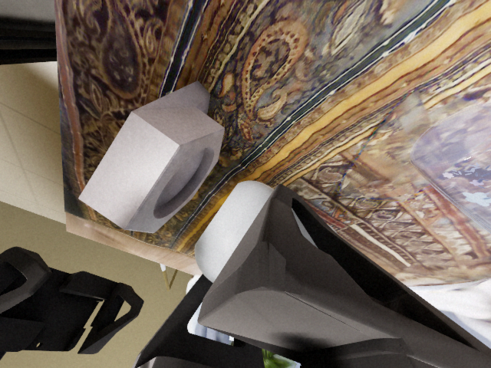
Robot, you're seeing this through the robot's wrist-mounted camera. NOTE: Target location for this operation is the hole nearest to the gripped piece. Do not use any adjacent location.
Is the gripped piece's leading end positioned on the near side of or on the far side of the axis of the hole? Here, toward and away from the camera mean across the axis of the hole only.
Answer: Near side
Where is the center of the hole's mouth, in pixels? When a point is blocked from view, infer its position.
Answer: [188, 182]
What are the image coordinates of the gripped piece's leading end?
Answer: [217, 212]
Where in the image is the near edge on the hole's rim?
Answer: [175, 172]
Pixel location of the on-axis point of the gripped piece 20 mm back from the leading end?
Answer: [242, 229]
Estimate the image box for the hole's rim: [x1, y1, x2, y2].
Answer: [153, 147, 214, 218]
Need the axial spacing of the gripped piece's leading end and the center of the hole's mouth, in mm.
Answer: 31.8 mm
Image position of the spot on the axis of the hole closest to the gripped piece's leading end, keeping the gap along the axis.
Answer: [222, 206]
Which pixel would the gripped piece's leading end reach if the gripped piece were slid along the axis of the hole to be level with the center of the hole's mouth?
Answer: [178, 184]
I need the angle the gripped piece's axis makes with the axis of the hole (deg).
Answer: 1 degree
